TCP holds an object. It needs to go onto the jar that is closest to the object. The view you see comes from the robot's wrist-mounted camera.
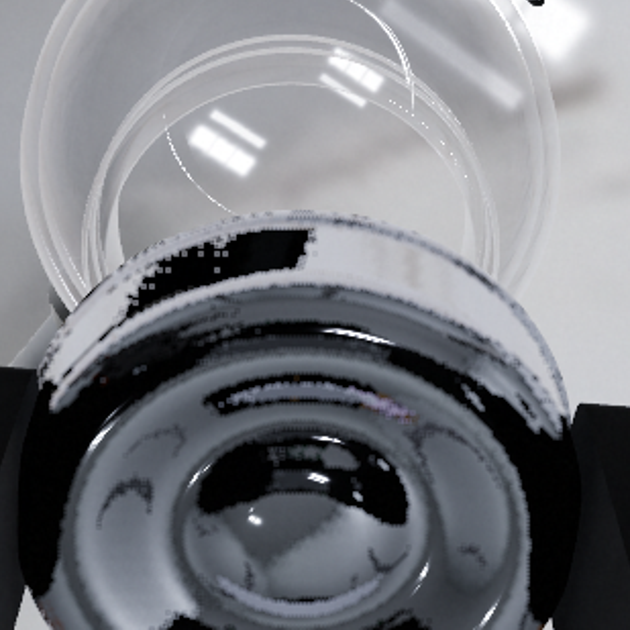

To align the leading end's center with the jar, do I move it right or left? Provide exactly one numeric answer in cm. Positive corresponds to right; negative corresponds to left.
-0.10

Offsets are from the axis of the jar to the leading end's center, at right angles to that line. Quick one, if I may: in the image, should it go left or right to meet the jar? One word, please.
left

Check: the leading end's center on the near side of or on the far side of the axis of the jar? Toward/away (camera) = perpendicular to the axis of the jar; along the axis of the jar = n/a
Far side

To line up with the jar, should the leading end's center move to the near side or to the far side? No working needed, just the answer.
Near side

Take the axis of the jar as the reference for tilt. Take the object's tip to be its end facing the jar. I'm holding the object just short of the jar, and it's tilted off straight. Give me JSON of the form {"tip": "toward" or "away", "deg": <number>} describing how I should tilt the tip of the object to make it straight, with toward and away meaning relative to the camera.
{"tip": "away", "deg": 7}

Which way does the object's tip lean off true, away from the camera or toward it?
Toward

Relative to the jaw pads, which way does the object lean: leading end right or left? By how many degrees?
1 degree left
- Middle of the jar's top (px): [292, 267]
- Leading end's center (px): [300, 453]
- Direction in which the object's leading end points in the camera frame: [-0.05, -0.45, 0.89]
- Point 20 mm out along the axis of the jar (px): [291, 333]
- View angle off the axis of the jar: 20 degrees
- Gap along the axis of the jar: 3.16 cm
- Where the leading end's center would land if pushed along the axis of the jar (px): [300, 330]
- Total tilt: 7 degrees
